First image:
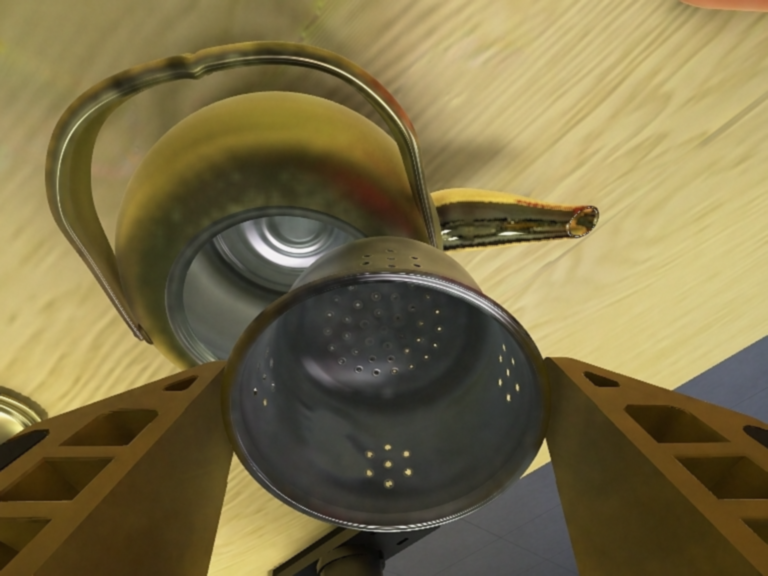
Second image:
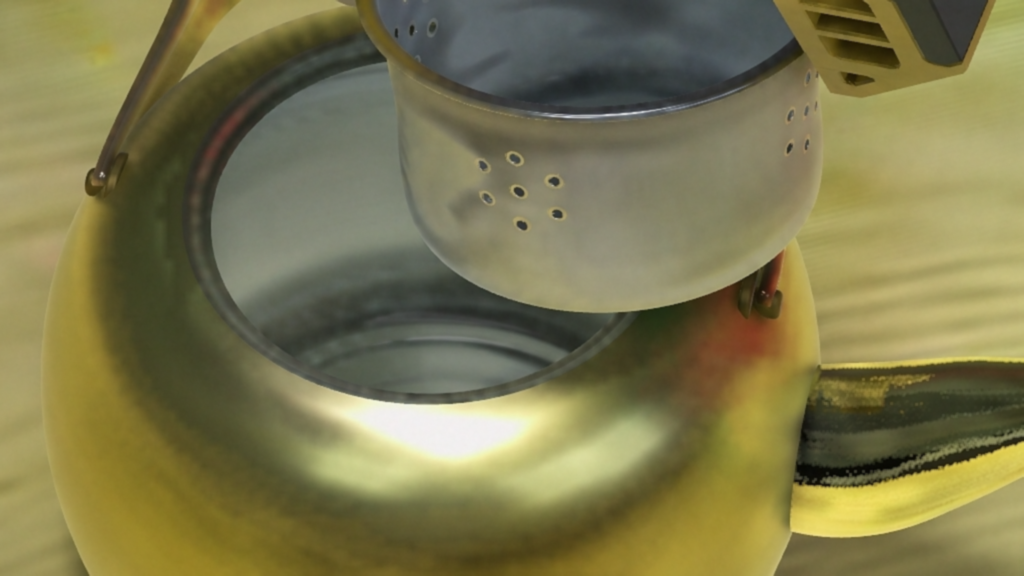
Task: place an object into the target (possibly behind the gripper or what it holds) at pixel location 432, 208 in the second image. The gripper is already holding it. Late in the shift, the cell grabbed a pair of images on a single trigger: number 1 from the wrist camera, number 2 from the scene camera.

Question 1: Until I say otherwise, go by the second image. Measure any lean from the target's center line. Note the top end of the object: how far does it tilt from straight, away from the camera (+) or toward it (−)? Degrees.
12°
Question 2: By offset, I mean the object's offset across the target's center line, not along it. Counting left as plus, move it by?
29.0 mm
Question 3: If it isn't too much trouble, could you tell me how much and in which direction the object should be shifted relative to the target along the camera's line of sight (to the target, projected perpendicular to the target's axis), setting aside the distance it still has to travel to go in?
10.7 mm away from the camera
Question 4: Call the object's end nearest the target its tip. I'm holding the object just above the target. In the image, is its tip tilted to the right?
Yes
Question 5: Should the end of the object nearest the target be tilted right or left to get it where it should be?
left
